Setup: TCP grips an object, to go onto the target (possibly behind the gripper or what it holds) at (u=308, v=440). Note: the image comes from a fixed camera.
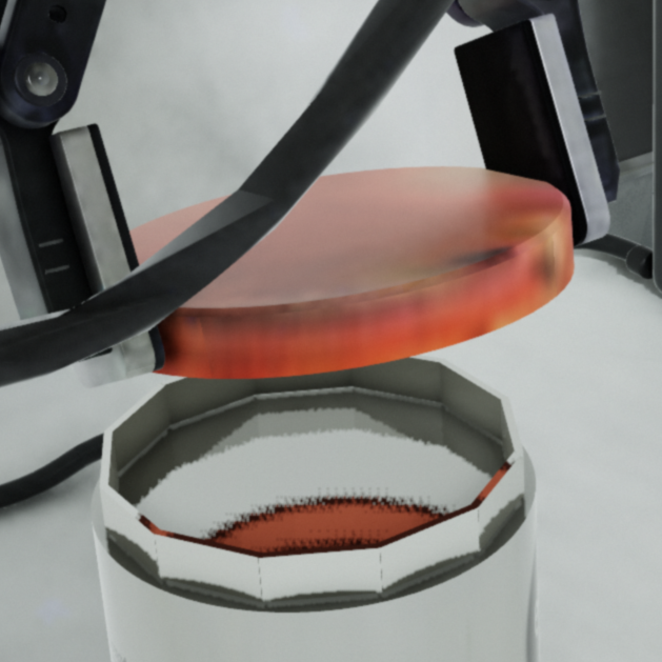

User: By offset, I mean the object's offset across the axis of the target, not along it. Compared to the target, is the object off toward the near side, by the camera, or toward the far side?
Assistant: Toward the far side, 2.8 mm.

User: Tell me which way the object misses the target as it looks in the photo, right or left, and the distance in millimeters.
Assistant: Right, 5.7 millimeters

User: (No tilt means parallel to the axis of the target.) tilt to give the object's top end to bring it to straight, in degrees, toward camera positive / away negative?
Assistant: +9.3°

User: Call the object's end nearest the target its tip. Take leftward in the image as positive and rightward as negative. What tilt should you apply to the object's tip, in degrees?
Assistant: 4.4°

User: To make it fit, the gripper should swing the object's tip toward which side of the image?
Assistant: Left
